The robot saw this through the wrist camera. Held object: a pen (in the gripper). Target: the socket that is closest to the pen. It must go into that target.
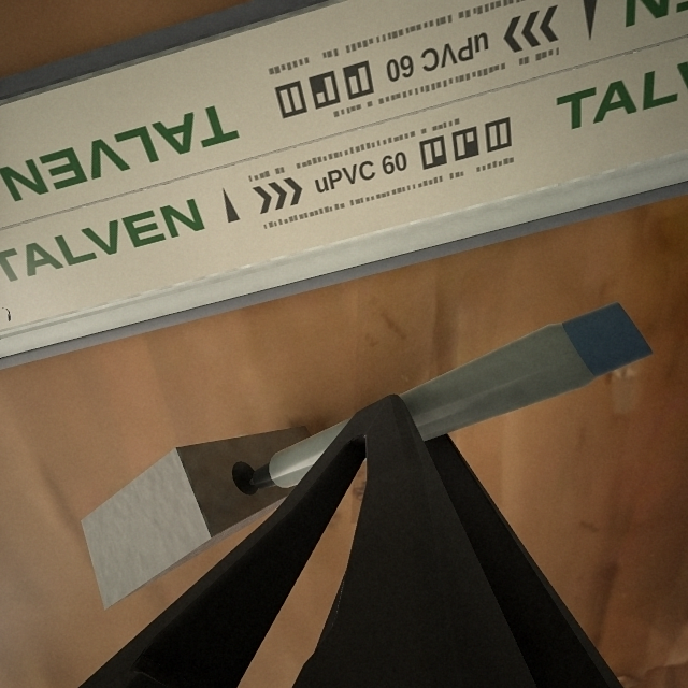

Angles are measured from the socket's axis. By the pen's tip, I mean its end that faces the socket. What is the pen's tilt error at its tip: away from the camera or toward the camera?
The tip is off by 24° away from the camera.

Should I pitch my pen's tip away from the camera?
No.

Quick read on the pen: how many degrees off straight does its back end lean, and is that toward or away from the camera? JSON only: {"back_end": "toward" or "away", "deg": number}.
{"back_end": "toward", "deg": 24}

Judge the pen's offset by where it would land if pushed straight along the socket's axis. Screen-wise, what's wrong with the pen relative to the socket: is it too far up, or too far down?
It's too far down on the screen.

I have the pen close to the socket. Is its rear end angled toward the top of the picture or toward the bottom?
Bottom

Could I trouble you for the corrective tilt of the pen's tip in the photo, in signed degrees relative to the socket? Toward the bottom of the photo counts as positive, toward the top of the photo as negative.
+7°

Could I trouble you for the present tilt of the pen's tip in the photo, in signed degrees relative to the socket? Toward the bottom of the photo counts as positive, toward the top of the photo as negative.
-7°
